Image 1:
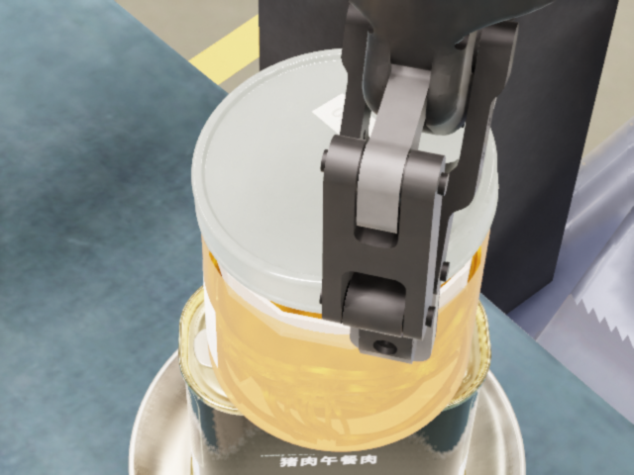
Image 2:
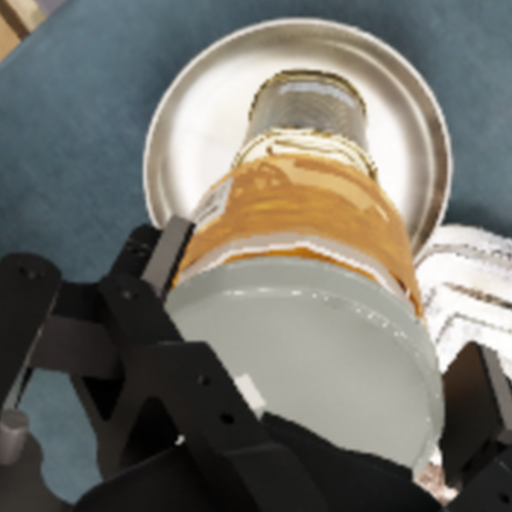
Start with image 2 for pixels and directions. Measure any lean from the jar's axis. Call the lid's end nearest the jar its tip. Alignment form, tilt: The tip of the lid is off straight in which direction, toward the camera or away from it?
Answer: The tip is off straight by 5.3° toward the camera.
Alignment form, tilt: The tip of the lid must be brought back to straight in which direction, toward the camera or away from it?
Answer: The tip must be brought back 5.3° away from the camera.
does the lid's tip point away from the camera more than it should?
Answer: no
